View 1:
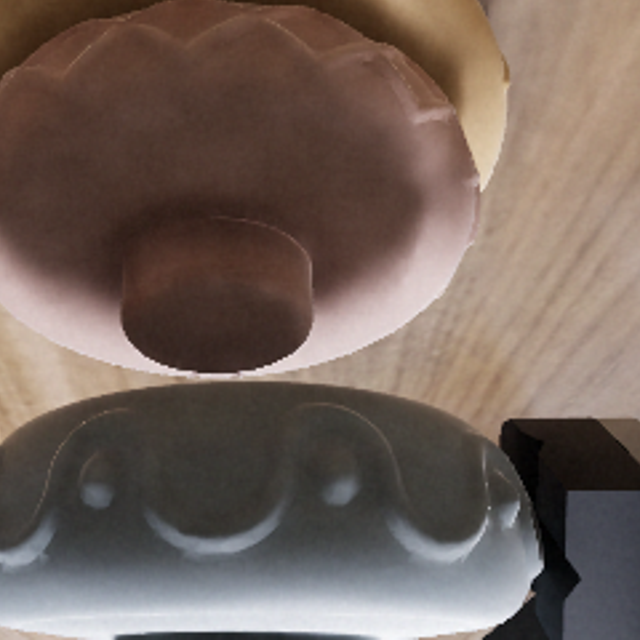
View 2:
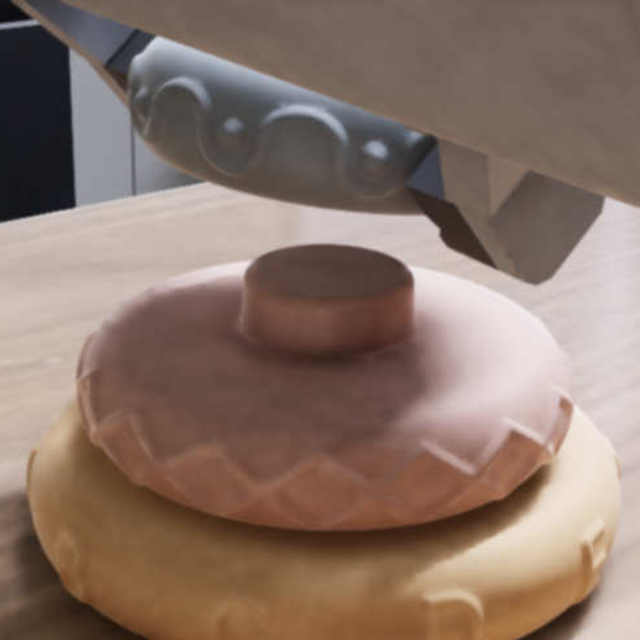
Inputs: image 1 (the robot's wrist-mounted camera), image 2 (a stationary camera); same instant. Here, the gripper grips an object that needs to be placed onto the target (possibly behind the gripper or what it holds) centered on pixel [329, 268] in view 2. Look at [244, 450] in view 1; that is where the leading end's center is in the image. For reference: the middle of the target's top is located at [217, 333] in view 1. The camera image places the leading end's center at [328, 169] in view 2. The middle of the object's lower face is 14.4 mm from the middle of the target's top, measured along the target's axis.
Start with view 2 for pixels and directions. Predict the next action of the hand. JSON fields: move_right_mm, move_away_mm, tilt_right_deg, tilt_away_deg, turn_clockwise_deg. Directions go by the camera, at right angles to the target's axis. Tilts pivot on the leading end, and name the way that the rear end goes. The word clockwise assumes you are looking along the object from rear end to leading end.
{"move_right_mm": 0.5, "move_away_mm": -3.7, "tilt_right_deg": -6, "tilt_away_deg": -4, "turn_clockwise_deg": 0}
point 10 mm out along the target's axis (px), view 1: [217, 407]
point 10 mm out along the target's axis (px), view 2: [331, 205]
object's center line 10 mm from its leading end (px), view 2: [337, 103]
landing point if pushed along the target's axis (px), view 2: [326, 260]
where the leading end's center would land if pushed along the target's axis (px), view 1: [241, 339]
